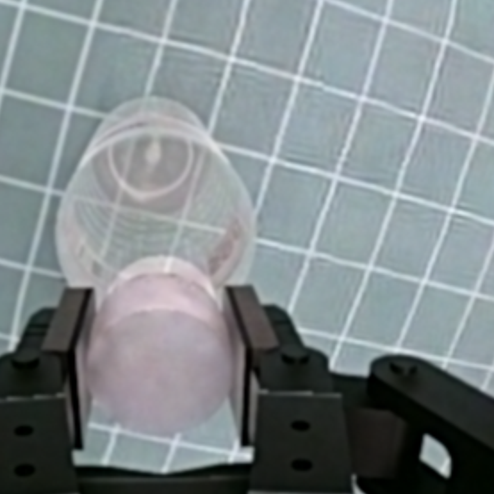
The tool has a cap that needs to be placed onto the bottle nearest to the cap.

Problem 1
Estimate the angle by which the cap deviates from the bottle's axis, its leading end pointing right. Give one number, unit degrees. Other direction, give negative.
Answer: +1

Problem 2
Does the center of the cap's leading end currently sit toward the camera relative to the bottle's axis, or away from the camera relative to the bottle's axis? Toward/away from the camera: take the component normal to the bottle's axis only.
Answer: away

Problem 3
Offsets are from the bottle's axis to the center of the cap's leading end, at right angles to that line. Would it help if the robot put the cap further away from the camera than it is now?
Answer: No

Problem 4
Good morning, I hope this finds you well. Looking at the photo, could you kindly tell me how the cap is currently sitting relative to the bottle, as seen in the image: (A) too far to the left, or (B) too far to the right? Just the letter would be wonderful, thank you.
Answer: A

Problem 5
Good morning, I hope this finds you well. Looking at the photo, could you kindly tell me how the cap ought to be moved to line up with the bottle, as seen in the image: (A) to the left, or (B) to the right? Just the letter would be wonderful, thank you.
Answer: B

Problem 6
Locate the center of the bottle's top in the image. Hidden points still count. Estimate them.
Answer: [161, 308]

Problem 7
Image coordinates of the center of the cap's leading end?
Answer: [159, 333]

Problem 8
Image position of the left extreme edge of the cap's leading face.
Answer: [93, 336]

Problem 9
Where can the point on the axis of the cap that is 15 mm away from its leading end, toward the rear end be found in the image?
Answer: [159, 363]

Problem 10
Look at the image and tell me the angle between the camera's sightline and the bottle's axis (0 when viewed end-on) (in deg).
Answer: 23

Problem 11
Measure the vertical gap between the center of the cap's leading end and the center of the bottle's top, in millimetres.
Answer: 3.7

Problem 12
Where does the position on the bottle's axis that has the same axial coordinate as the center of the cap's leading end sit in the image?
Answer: [161, 314]

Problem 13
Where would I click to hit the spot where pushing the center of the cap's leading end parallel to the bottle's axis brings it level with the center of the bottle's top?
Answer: [158, 327]

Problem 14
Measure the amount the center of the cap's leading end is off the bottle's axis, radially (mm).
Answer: 5.0
